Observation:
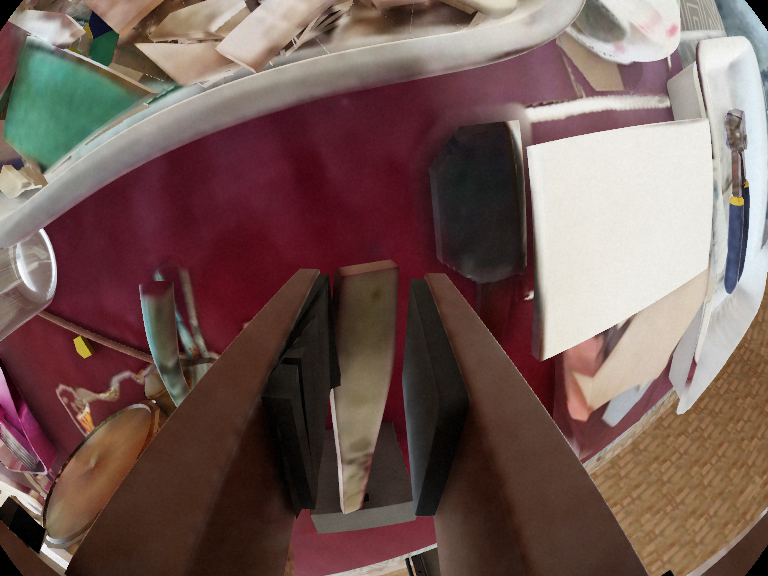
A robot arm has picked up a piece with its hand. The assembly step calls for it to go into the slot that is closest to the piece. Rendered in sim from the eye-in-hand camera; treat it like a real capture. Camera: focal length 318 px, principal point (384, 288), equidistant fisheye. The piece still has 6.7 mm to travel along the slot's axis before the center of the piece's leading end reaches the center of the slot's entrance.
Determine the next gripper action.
Swing the piece's rear end 6 degrees left and 9 degrees away from the camera, pivoting on its leading end. Turn it 17 degrees clockwise, as seen from its rear end. Move the piece 4 mm right and 9 mm away from the camera. Then guide it straight in.
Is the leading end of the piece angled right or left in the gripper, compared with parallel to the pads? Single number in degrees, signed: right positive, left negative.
-3
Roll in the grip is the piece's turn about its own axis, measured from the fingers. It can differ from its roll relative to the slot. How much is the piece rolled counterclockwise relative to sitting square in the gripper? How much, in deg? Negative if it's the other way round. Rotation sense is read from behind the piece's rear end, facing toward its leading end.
27
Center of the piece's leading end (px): (351, 508)
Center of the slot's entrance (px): (357, 498)
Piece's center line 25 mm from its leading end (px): (352, 485)
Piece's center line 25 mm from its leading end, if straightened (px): (344, 477)
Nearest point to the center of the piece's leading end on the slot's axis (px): (356, 491)
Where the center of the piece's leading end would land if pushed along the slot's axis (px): (352, 514)
